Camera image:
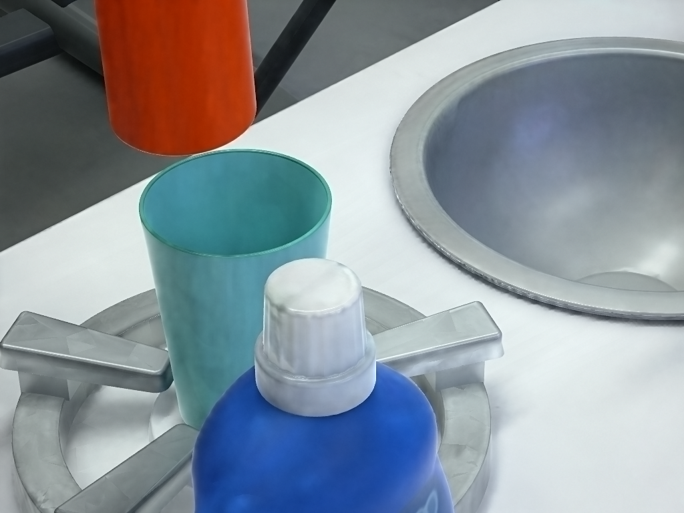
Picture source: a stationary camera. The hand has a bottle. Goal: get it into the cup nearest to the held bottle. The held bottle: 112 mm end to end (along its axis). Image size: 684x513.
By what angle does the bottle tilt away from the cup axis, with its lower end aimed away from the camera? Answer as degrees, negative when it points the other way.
1.2
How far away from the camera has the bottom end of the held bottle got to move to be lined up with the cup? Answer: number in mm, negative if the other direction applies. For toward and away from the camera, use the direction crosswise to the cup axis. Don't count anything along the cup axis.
9.6
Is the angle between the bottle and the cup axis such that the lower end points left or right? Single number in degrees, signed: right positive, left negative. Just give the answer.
2.0
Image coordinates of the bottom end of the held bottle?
[183, 116]
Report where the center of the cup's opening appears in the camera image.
[235, 201]
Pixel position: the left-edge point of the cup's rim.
[143, 206]
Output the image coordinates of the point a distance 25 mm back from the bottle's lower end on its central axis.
[173, 26]
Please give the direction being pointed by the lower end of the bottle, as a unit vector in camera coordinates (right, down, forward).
[0.04, 0.79, 0.61]
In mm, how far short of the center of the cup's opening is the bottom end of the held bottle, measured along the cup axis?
31.8 mm
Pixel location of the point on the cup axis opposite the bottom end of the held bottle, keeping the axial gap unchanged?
[229, 93]
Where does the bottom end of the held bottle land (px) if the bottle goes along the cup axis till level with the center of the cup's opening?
[191, 225]
